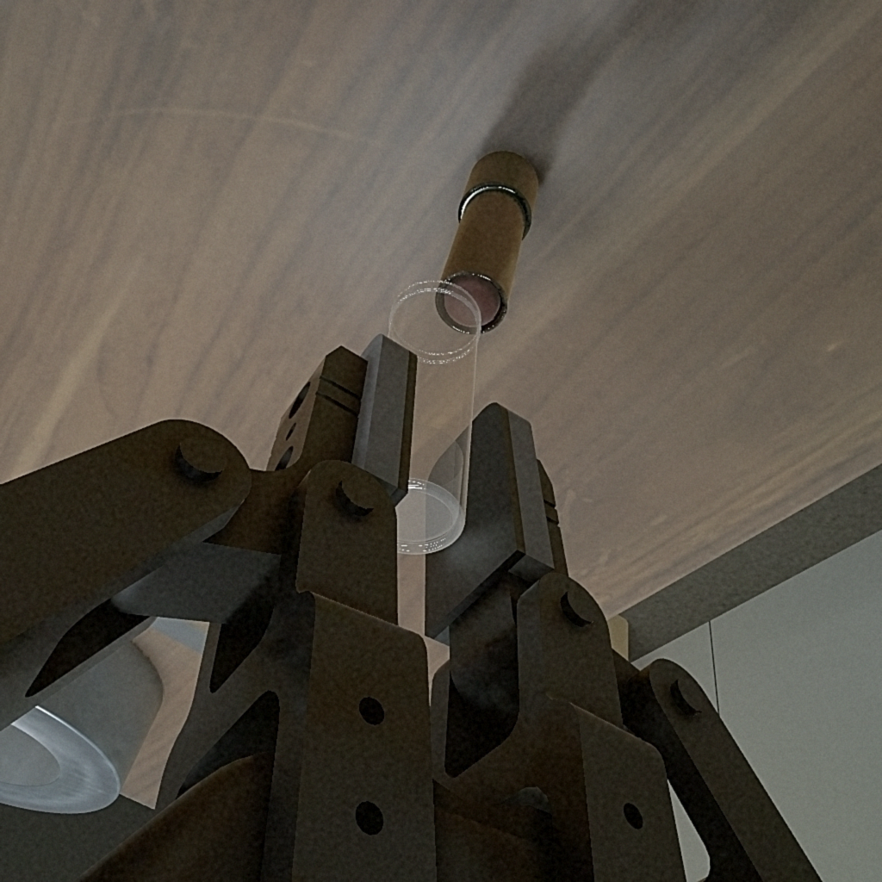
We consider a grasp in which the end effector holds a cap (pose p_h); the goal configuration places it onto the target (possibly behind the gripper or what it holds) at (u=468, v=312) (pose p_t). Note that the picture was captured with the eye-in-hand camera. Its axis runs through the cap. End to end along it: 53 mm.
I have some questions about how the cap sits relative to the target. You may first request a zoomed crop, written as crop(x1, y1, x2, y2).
crop(360, 230, 530, 400)
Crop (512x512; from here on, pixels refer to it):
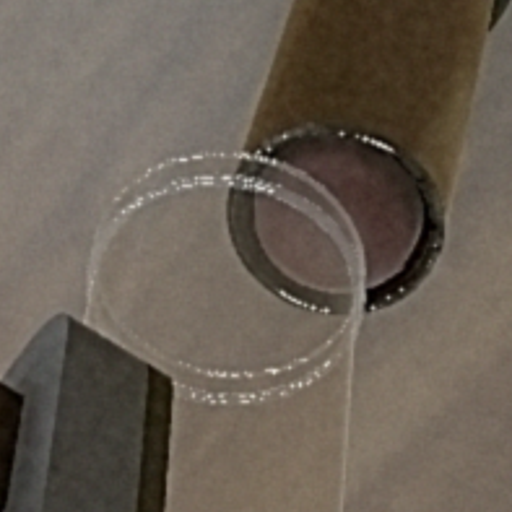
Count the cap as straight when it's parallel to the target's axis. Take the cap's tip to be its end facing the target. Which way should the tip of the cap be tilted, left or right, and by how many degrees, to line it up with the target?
Right, 6 degrees
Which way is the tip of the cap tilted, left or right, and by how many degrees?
Left, 6 degrees
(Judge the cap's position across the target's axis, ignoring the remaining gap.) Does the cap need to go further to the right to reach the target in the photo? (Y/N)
Y
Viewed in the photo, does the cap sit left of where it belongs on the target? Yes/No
Yes
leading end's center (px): (228, 267)
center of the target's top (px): (327, 248)
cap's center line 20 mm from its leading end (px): (202, 462)
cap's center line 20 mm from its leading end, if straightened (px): (169, 448)
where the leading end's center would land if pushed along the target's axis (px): (238, 236)
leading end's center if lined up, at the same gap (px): (319, 279)
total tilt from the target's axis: 6 degrees
